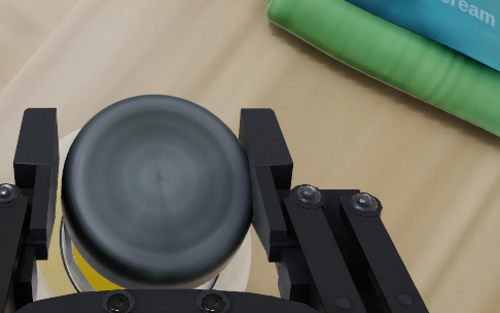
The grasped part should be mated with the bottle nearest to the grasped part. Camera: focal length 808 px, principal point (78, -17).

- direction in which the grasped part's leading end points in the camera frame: [0.00, 0.53, 0.84]
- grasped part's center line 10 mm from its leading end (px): (158, 182)
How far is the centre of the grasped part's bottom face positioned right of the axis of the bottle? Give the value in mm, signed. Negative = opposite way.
+2.7
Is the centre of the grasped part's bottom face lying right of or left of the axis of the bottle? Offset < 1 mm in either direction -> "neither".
right
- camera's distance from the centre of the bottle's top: 19.9 cm
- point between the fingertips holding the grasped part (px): (148, 141)
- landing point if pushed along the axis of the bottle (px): (148, 201)
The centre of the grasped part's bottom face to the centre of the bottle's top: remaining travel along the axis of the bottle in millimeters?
Unclear from nearly end-on: about 0 to 19 mm. A side view would help.
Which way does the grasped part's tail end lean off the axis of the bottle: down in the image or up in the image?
up
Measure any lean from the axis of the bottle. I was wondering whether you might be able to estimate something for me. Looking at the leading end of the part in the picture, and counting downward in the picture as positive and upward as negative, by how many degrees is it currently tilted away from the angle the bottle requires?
+14°
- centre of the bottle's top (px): (138, 232)
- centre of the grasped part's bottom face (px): (154, 197)
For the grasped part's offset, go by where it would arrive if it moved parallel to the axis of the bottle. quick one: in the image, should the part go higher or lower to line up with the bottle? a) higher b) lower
b
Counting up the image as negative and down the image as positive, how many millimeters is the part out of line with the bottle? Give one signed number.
-6.9 mm
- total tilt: 14°
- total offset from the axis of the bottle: 7.4 mm
